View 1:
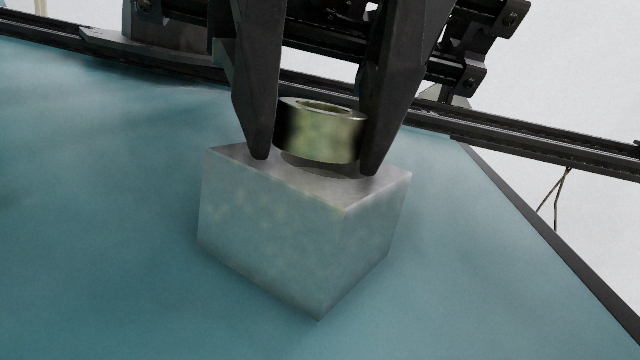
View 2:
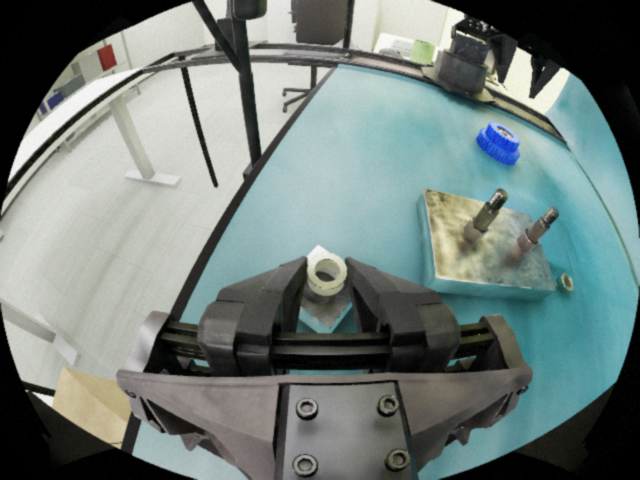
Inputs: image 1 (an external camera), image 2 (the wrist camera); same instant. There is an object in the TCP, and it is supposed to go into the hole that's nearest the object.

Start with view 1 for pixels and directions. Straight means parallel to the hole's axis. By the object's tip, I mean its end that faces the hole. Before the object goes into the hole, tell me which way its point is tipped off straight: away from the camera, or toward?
Toward
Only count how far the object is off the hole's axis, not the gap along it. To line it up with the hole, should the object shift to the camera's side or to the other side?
the other side
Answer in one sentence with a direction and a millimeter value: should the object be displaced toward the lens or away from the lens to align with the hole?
It should be displaced 3.6 mm away from the lens.
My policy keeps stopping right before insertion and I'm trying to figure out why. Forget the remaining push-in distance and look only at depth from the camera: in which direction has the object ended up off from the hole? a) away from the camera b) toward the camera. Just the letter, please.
b
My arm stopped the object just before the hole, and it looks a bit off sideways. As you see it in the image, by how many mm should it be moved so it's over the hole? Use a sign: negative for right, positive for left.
-3.9 mm
